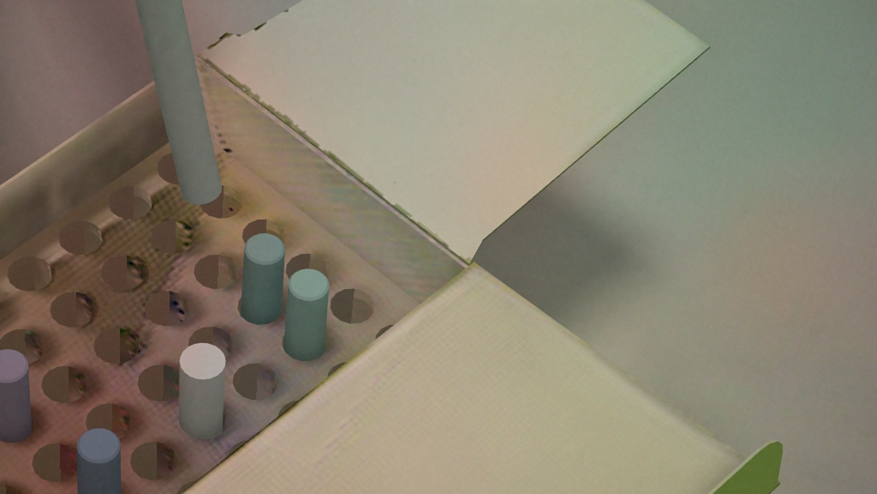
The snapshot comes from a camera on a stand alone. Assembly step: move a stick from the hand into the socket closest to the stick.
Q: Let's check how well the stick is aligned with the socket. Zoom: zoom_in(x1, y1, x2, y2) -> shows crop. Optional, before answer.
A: zoom_in(80, 50, 370, 340)
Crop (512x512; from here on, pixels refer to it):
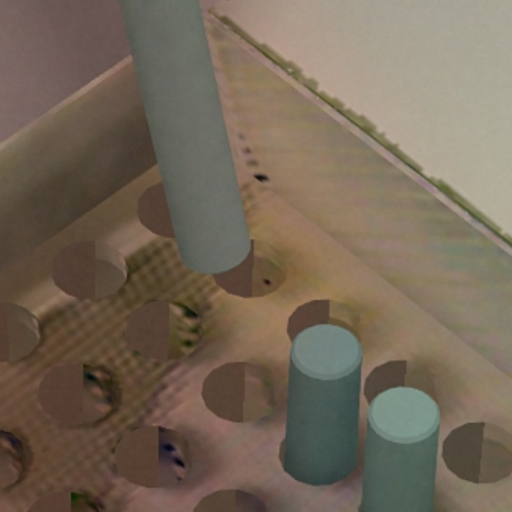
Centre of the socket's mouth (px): (240, 392)
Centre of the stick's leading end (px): (216, 252)
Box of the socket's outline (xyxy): [201, 361, 279, 422]
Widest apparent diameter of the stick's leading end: 71 px
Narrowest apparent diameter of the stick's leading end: 46 px
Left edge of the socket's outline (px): (200, 390)
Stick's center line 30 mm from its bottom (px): (168, 41)
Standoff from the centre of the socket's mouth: 22.1 mm
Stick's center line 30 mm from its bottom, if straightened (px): (221, 67)
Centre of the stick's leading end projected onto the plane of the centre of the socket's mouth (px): (212, 380)
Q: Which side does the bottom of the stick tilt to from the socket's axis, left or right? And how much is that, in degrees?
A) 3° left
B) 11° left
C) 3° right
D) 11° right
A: D
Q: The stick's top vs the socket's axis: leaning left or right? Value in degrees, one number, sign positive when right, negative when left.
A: -11
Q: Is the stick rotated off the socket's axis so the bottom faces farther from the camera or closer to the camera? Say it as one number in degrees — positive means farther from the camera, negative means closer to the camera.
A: -8
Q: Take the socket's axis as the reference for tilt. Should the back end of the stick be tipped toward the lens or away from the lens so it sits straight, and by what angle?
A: Toward the lens, 8°
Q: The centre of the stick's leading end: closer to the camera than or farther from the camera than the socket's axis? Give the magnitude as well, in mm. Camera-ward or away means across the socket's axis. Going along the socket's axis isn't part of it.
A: Farther, 1.6 mm
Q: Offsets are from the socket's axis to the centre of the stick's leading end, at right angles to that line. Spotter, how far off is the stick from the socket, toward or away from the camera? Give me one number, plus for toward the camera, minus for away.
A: -1.6 mm
